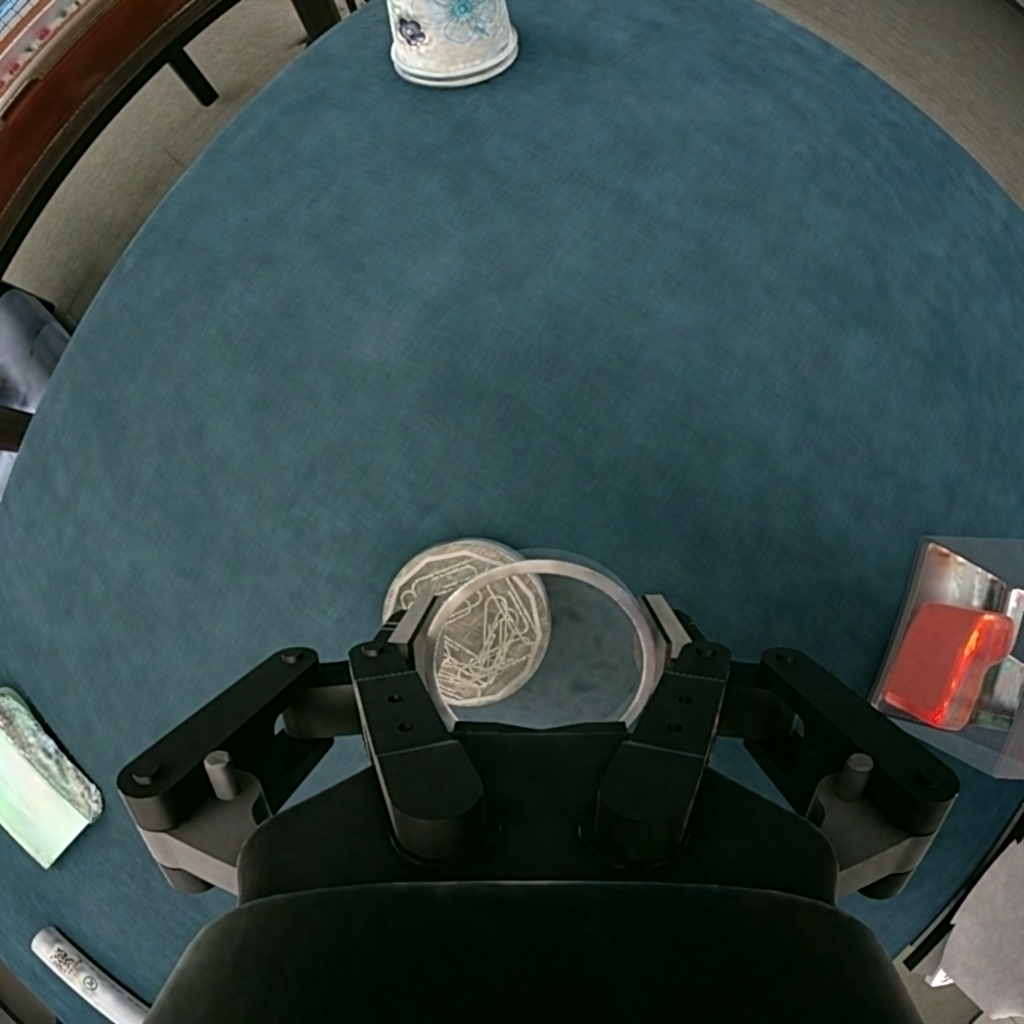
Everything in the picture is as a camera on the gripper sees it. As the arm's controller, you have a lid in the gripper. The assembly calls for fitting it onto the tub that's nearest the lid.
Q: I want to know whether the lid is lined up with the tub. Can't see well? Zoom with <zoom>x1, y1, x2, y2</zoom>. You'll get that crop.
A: <zoom>270, 450, 800, 980</zoom>
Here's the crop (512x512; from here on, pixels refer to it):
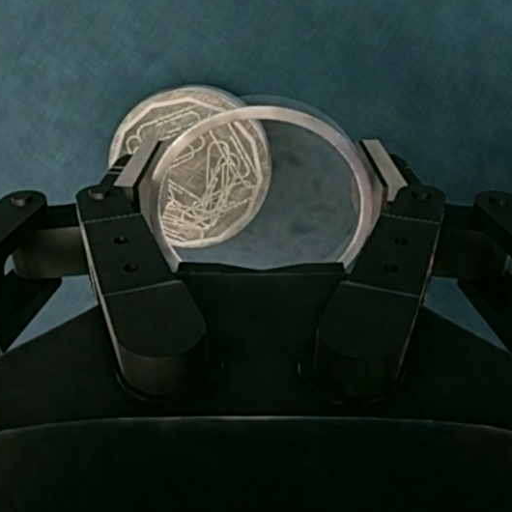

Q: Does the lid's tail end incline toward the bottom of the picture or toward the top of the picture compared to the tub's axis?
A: down
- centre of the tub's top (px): [184, 173]
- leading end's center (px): [260, 195]
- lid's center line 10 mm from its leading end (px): [260, 212]
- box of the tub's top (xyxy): [111, 97, 262, 245]
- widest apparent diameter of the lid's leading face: 208 px
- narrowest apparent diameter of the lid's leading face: 183 px
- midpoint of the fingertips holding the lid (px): [260, 171]
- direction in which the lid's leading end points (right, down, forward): [0.05, -0.19, 0.98]
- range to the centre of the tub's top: 17.3 cm

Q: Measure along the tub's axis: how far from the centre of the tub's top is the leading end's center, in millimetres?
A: Unclear from nearly end-on: probably 27 to 45 mm. A side view would help.
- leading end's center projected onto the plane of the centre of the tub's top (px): [260, 174]
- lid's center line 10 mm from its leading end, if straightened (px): [260, 205]
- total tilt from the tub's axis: 12.3 degrees
